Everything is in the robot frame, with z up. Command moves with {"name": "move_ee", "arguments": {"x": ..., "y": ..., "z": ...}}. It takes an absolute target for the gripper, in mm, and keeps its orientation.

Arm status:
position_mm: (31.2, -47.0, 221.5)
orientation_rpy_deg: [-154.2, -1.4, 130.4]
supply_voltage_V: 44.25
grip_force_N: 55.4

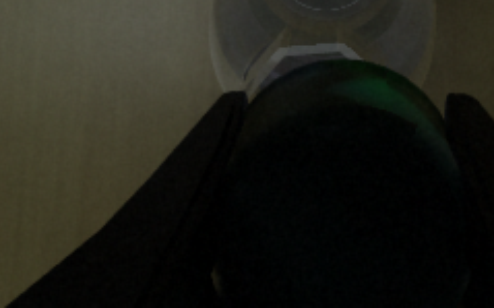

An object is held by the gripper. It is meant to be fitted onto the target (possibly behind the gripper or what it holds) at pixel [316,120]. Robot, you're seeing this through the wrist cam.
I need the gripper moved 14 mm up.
{"name": "move_ee", "arguments": {"x": 31.2, "y": -47.0, "z": 235.5}}
